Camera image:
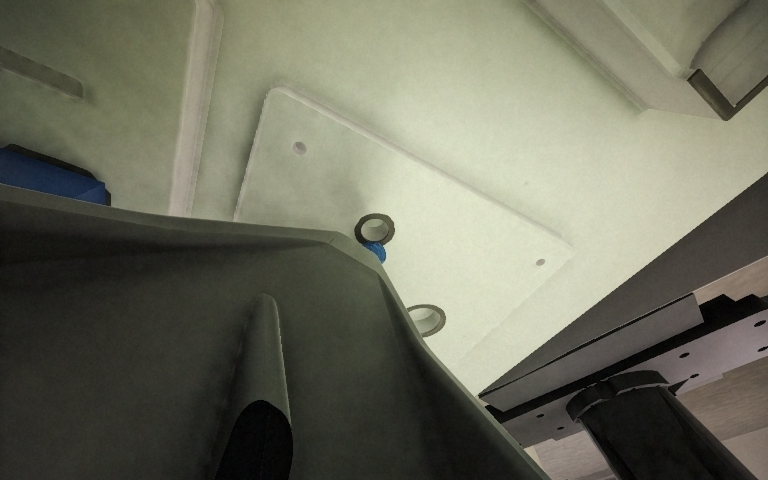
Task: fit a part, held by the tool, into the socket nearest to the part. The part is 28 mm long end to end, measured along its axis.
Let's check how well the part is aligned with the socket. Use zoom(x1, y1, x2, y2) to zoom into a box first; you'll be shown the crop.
zoom(330, 180, 430, 280)
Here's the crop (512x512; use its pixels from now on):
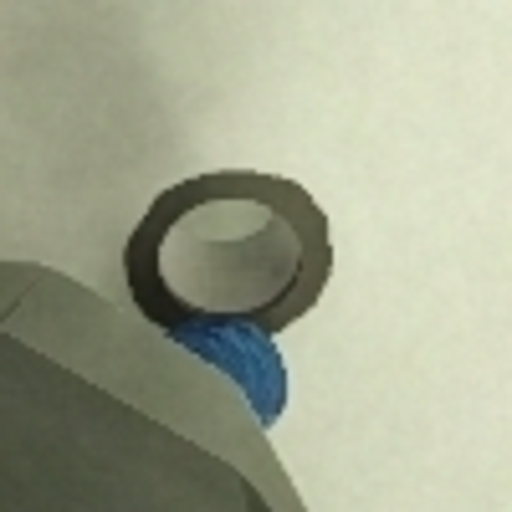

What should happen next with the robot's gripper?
Swing the part's tail end 20 degrees right and 26 degrees away from the camera, pivoting on its leading end. Shift the part 1 mm right and 6 mm toward the camera. Then push it straight in.

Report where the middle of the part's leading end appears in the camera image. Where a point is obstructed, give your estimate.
(223, 380)

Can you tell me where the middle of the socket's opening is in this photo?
(230, 261)

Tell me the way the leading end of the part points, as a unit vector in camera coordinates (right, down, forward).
[0.29, -0.16, 0.94]

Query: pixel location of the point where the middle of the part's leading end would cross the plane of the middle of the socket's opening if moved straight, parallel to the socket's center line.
(219, 337)
